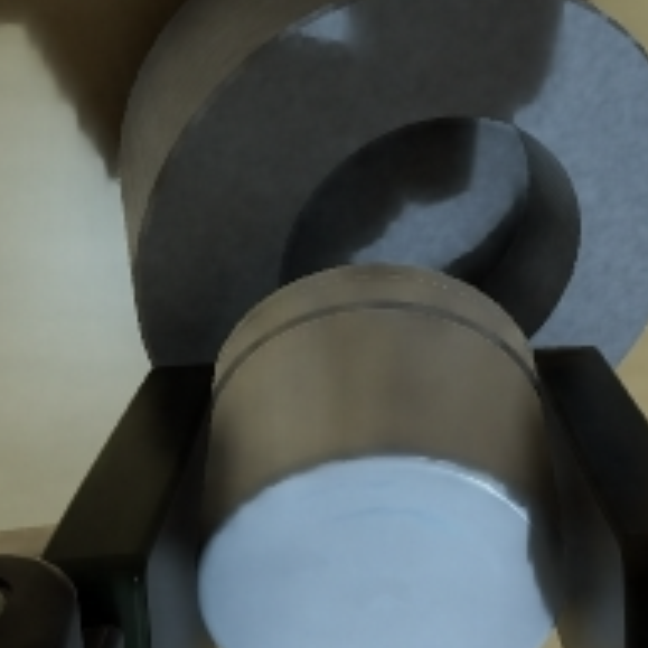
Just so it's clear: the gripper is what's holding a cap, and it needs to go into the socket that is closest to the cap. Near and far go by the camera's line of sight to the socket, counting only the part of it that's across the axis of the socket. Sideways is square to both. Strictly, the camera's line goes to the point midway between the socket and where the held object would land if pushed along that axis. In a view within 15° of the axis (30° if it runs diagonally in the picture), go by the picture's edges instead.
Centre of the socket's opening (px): (436, 264)
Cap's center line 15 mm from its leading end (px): (380, 517)
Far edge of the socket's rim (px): (491, 369)
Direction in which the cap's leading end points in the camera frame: [-0.02, -0.43, 0.90]
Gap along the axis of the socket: 13.2 mm
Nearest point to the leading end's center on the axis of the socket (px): (482, 331)
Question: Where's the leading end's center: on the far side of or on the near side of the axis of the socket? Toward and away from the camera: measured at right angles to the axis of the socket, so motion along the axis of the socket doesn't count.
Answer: Far side
